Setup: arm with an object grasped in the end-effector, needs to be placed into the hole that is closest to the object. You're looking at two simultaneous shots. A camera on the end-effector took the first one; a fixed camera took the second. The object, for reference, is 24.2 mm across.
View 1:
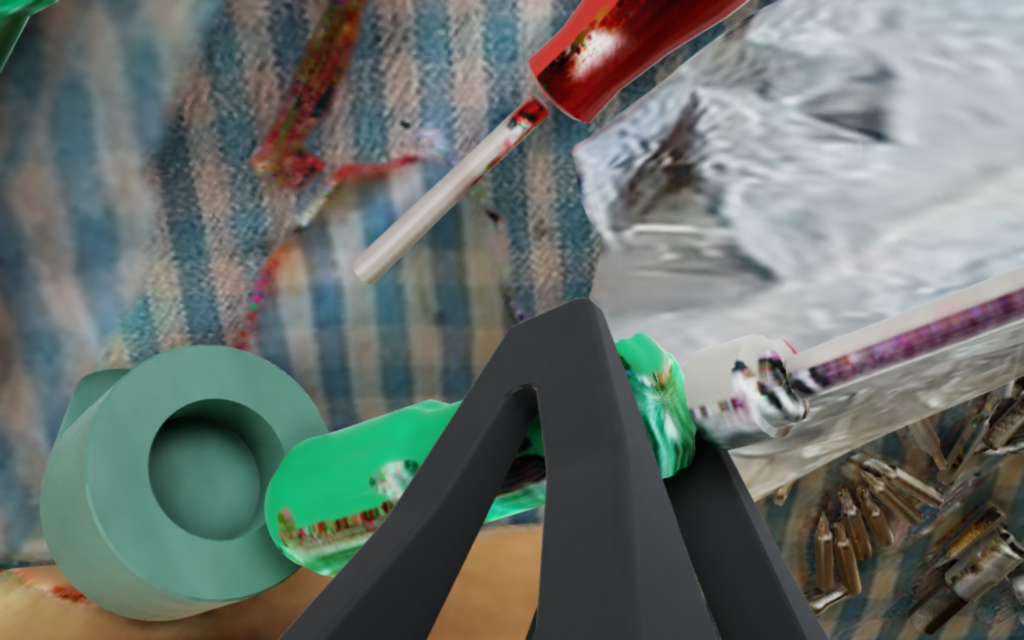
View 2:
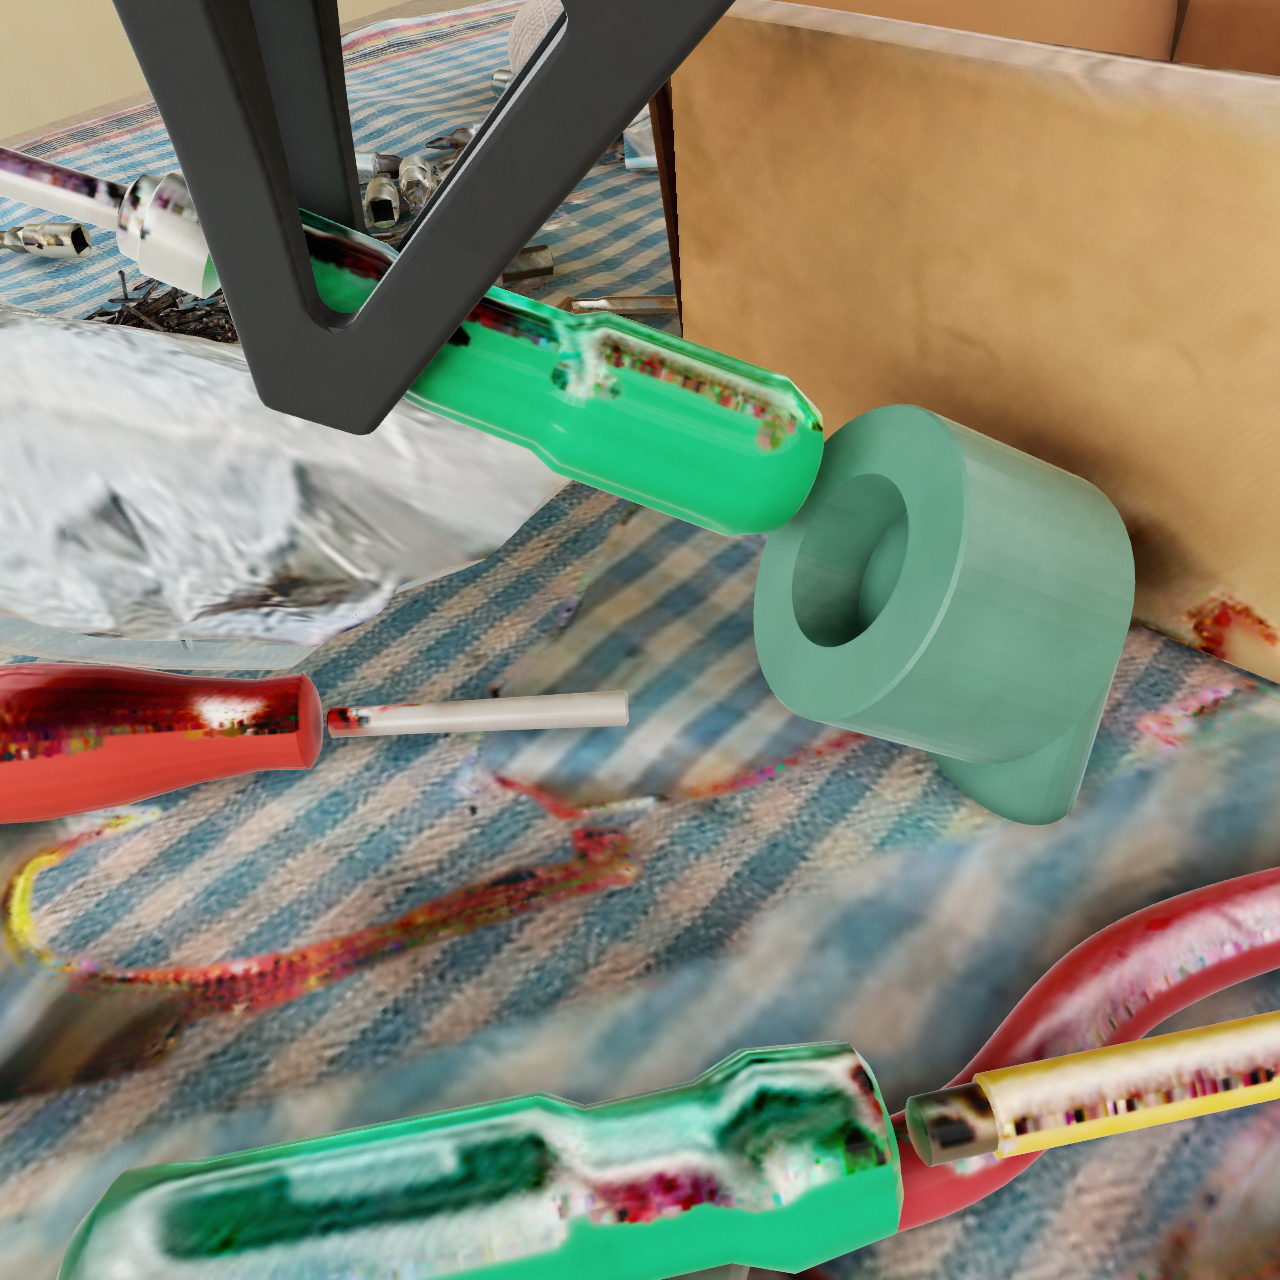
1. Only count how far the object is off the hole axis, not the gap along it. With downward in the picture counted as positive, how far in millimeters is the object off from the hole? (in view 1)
+14 mm
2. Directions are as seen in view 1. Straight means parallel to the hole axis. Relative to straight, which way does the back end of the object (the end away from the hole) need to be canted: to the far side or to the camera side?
Camera side
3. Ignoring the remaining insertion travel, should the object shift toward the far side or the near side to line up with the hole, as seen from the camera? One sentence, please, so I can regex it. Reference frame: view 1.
It should shift toward the near side.
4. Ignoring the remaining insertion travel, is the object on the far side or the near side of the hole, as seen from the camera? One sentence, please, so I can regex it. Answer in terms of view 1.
It is on the far side.
